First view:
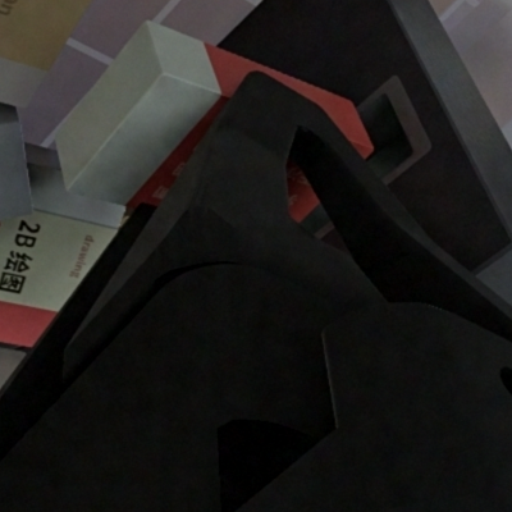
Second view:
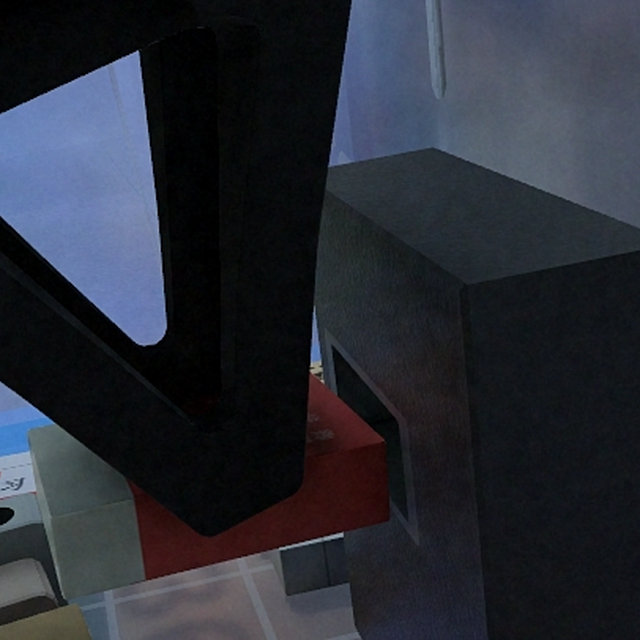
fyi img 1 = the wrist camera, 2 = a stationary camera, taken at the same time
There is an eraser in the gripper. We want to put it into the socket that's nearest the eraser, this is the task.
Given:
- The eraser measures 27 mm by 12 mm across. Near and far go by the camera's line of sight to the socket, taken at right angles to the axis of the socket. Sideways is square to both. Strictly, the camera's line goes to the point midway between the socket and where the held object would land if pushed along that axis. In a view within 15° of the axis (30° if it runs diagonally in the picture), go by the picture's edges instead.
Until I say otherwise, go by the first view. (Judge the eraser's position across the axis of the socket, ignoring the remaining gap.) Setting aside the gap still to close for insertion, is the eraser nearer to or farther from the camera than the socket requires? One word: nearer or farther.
farther
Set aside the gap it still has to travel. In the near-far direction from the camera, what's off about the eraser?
It's too far from the camera.
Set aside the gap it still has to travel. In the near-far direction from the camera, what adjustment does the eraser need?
Move it nearer the camera.
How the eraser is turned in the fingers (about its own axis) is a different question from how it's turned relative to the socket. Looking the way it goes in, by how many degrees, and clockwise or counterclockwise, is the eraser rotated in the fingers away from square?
It's rotated 2° clockwise away from square.
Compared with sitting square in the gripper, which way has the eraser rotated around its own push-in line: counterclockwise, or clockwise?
It has rotated clockwise, by 2 degrees.
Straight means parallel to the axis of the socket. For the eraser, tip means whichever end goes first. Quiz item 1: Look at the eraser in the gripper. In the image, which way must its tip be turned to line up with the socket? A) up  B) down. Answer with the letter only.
B
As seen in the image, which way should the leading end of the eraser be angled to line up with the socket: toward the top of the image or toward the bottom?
bottom
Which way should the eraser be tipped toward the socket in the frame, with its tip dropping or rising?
dropping
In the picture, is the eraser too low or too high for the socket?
It's too low in the picture.
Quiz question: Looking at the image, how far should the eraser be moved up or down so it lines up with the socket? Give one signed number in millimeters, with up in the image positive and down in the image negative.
+1.9 mm
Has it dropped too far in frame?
Yes
